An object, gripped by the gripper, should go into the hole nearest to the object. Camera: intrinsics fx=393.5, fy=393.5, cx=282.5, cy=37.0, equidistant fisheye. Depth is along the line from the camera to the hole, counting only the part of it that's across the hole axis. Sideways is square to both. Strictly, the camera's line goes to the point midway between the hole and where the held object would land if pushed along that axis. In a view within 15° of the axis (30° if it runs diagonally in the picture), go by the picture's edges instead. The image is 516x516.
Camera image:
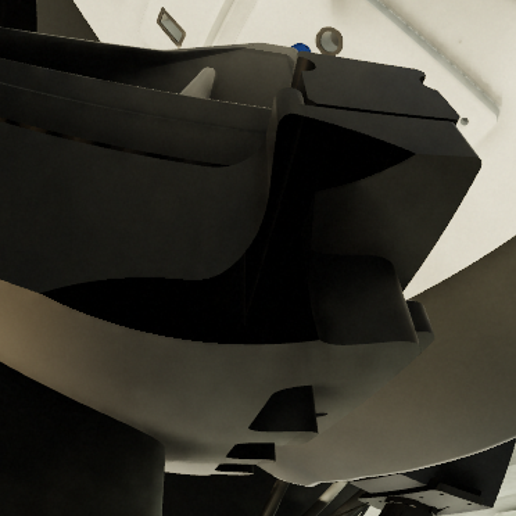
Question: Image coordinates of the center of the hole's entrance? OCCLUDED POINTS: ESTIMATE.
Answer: [329, 41]
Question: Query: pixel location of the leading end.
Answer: [301, 53]
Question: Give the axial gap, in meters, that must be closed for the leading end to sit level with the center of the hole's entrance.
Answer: 0.0264 m
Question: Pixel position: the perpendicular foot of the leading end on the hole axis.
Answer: [294, 56]
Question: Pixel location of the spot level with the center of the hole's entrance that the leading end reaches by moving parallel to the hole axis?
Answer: [335, 39]
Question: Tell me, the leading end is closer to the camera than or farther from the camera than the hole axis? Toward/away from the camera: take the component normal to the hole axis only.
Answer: closer
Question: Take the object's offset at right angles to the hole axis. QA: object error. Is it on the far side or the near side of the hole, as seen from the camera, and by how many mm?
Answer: Near side, 3.0 mm
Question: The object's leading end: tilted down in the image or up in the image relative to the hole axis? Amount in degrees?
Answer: Hard to tell from this view: somewhere between 22° up and 10° down. I'd look again from closer, or from another side.
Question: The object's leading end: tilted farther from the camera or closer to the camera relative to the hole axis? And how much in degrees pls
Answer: Can't tell exactly from this view: somewhere between 3° farther and 35° farther. A closer look or another angle would help.
